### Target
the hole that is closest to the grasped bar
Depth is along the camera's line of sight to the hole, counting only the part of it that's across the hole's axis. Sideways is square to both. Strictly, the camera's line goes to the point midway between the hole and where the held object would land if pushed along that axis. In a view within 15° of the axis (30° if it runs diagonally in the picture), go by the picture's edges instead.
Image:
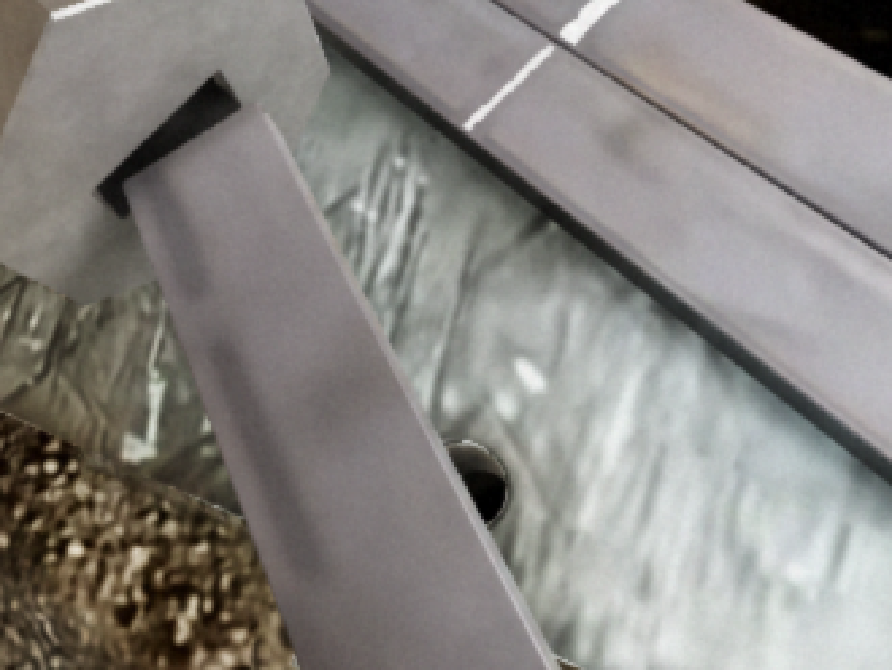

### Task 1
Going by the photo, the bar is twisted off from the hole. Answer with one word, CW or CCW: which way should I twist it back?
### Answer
CW

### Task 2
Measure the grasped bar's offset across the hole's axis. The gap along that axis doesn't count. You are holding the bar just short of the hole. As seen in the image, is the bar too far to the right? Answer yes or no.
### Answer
Yes

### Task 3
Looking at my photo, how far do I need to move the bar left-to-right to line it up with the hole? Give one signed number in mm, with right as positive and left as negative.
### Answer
-3 mm

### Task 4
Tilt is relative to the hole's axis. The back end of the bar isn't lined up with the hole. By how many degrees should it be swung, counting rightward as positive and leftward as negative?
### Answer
+17°
